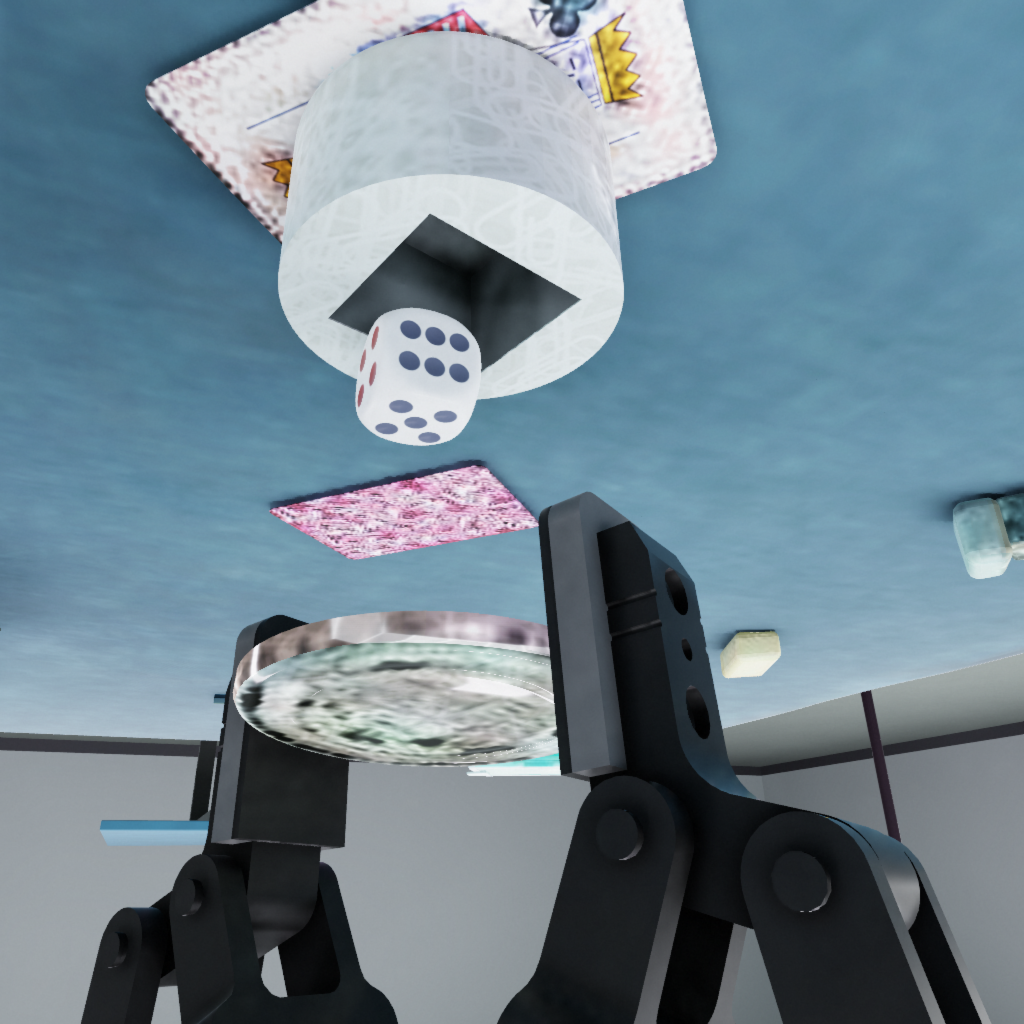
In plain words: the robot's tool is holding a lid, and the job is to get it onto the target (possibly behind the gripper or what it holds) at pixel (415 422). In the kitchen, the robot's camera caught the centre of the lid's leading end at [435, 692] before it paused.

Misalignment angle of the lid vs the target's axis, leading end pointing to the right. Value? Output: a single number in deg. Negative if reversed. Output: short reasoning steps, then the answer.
Leading end at [435, 692]
10 mm back along its center line: [433, 757]
If it were straight, that would be at [434, 759]
The difference has a component of 1.3 px to the left
At about 6.68 px/mm, that's 1.3 / 6.68 = 0.2 mm
Its tail end leans asin(0.2 / 10) = 1° that way, so its leading end points to the right
Answer: 1

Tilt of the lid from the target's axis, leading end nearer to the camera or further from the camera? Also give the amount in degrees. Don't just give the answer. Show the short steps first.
If it were straight, the lid would be seen about 79° from end-on
It's seen about 70° from end-on
Its tail end leans 79 - 70 = 9° nearer to the camera, so its leading end points further from the camera
Answer: 9° further

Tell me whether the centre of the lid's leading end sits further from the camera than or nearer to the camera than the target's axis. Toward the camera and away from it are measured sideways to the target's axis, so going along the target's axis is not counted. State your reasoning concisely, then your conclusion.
Leading end at [435, 692], target at [415, 422]
Gap along the axis ≈ 43.1 mm
Pushed straight on, it lands at [440, 450]
Its miss has a component of 26.6 px further from the camera
Scale that way ≈ 2.86 px/mm
Offset = 26.6 / 2.86 = 9.3 mm
Answer: further

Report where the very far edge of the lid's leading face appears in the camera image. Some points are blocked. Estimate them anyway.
[431, 747]

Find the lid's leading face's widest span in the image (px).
391

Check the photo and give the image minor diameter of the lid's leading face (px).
136

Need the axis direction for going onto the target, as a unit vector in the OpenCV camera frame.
[-0.02, -0.91, 0.41]

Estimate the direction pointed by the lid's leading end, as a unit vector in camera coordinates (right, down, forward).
[-0.01, -0.84, 0.53]
